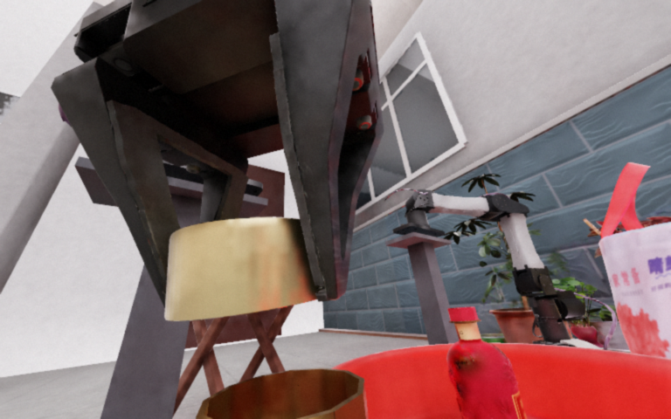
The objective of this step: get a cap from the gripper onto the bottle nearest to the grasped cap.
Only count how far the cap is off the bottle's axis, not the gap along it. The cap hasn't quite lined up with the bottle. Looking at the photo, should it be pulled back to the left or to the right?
It should be pulled back to the right.
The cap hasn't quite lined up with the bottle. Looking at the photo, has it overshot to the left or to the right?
It has overshot to the left.
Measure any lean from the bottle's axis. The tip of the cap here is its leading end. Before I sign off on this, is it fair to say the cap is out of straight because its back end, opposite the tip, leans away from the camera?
No
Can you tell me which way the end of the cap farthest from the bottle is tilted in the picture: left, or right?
Left
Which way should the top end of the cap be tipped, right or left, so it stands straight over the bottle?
It should be tipped right.
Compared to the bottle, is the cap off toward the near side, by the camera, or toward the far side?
Toward the far side, 5.3 mm.
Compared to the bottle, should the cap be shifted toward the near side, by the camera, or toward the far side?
Toward the near side, 5.3 mm.
